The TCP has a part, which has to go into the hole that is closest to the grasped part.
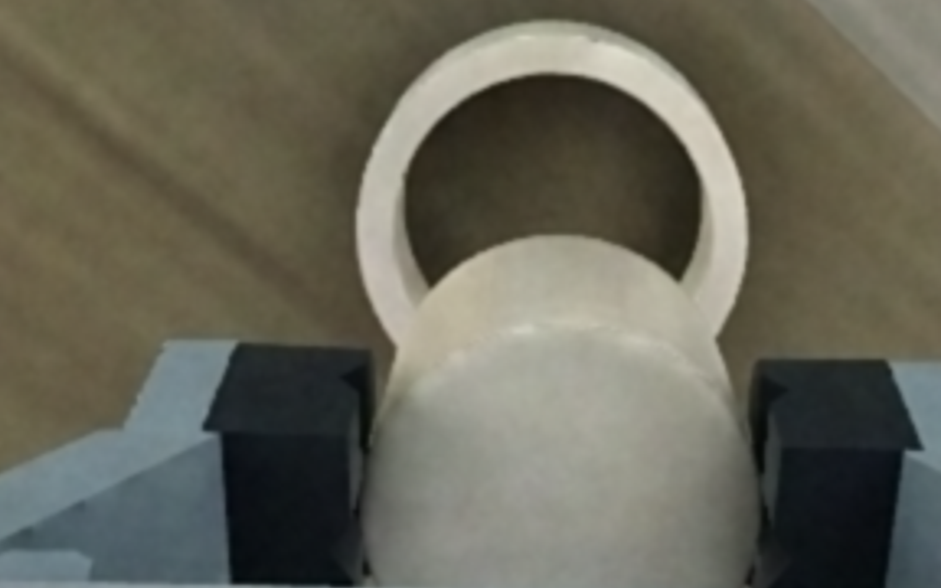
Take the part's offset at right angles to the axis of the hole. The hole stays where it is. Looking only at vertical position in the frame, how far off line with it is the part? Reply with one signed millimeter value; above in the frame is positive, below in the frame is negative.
-7.6 mm

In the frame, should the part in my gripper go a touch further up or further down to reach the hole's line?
up
